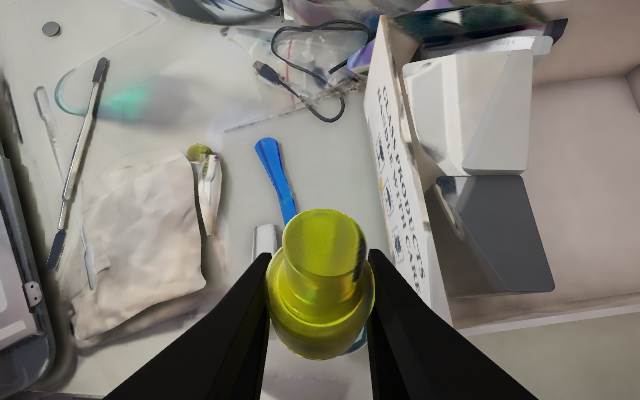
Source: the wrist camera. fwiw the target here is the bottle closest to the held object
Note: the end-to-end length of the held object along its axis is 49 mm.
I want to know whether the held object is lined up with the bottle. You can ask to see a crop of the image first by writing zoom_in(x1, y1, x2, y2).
zoom_in(250, 190, 460, 400)
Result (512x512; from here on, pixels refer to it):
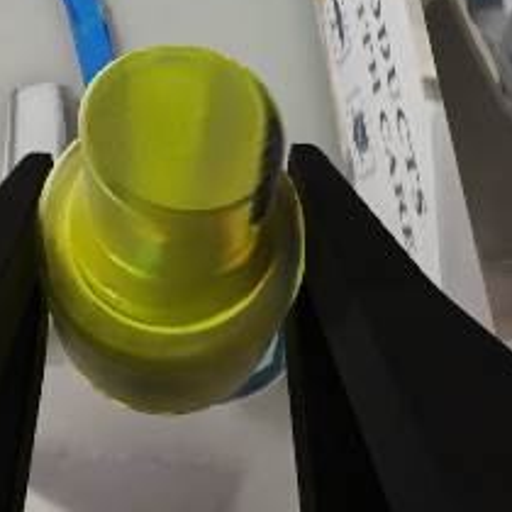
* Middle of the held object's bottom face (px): (163, 292)
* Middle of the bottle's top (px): (216, 318)
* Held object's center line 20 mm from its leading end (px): (169, 241)
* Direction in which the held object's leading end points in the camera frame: [-0.04, 0.52, 0.86]
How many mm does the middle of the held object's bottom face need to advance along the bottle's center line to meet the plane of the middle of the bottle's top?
Can't tell exactly from nearly end-on: probably 13 to 28 mm. A look from the side would settle it.
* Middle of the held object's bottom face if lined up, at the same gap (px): (228, 323)
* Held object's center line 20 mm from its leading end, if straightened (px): (164, 292)
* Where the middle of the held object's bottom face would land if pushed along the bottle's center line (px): (162, 293)
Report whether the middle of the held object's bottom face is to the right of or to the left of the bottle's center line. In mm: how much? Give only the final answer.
8.0 mm left
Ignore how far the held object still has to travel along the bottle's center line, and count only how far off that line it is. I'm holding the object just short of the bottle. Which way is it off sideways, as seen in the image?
Left.
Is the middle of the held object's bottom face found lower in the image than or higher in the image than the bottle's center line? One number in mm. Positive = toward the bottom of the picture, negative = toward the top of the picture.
-3.6
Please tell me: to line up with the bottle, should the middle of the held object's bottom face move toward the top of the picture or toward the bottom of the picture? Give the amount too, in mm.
3.6 mm down
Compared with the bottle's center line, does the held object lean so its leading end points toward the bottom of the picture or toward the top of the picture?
Down
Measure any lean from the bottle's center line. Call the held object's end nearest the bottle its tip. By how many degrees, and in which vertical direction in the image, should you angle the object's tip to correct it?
15° up
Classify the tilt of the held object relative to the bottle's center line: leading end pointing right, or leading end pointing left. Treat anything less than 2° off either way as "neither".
neither
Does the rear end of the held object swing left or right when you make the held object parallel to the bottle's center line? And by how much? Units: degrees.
2° left
